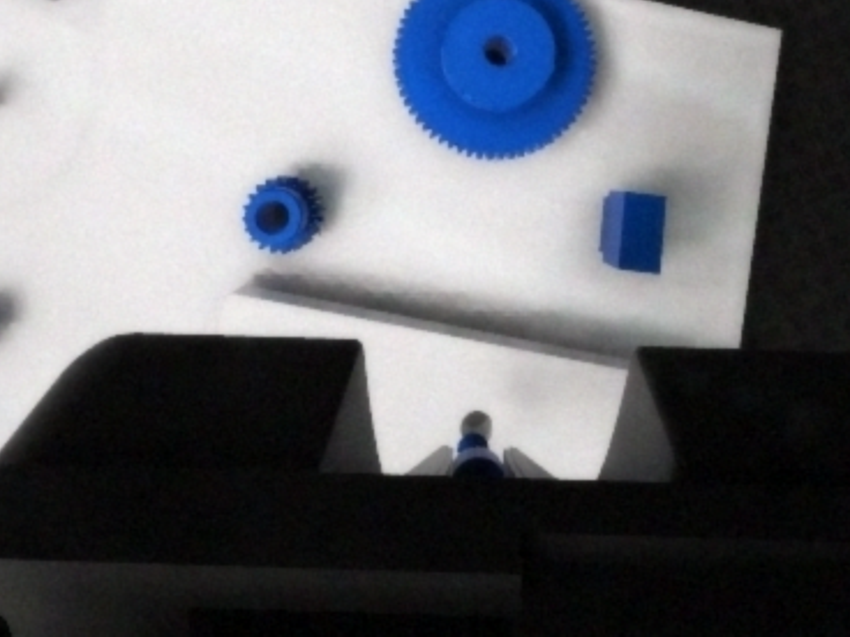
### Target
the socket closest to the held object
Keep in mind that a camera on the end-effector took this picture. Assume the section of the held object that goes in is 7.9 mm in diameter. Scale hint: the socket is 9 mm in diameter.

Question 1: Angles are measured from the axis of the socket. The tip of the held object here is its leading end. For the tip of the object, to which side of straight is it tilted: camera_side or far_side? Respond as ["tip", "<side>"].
["tip", "far_side"]

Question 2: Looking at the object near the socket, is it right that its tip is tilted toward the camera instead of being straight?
No

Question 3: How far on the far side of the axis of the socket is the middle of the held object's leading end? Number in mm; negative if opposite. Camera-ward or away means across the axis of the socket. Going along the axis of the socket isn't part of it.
-2.2

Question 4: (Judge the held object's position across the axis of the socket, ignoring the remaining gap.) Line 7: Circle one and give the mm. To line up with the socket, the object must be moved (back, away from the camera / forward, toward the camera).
Back, away from the camera, 2.2 mm

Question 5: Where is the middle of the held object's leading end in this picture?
(472, 449)

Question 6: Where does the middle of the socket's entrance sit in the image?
(477, 428)

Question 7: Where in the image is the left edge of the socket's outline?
(461, 432)

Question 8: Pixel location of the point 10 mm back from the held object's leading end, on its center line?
(474, 462)

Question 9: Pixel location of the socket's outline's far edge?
(480, 445)

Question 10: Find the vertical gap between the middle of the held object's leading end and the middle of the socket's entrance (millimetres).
18.6

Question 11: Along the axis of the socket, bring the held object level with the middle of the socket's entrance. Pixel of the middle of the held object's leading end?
(468, 422)

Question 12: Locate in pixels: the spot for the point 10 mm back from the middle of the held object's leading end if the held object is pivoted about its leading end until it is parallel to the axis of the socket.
(476, 467)
